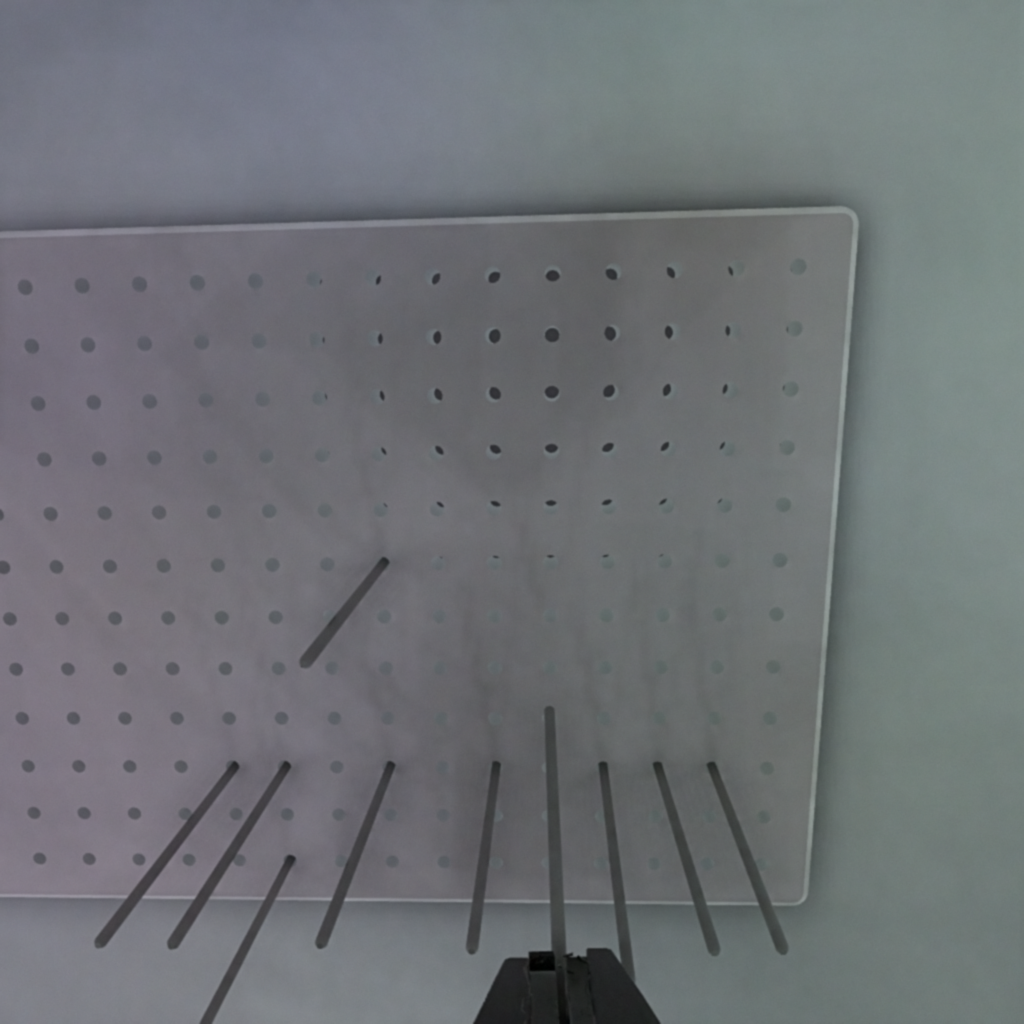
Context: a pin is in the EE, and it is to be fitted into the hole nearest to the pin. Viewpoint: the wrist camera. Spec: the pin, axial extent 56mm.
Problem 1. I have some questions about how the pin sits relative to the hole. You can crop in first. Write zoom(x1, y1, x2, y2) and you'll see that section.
zoom(430, 610, 660, 840)
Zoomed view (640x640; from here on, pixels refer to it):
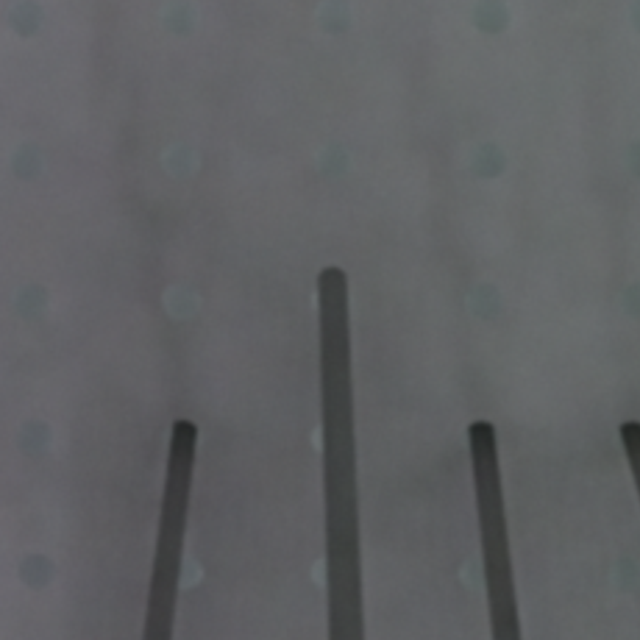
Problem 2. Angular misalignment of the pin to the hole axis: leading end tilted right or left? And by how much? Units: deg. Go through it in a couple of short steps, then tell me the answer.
Leading end at x=332, y=272
20 mm back along its center line: x=341, y=521
If it were straight, that would be at x=331, y=446
The difference has a component of 10.5 px right
At about 20.28 px/mm, that's 10.5 / 20.28 = 0.5 mm
Its back end leans asin(0.5 / 20) = 1° that way, so its leading end points left
Final answer: 1° left
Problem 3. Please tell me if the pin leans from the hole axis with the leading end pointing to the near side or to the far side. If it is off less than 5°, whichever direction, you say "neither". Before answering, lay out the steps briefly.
Leading end at x=332, y=272
20 mm back along its center line: x=341, y=521
If it were straight, that would be at x=331, y=446
The difference has a component of 80.1 px to the far side
At about 18.59 px/mm, that's 80.1 / 18.59 = 4.3 mm
Its back end leans asin(4.3 / 20) = 12° that way, so its leading end points to the near side
Final answer: Near side
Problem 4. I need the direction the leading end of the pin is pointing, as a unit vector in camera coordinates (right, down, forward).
[0.02, -0.40, 0.92]
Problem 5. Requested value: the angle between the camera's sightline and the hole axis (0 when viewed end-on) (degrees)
22
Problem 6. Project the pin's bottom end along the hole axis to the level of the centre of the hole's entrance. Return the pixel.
x=332, y=166
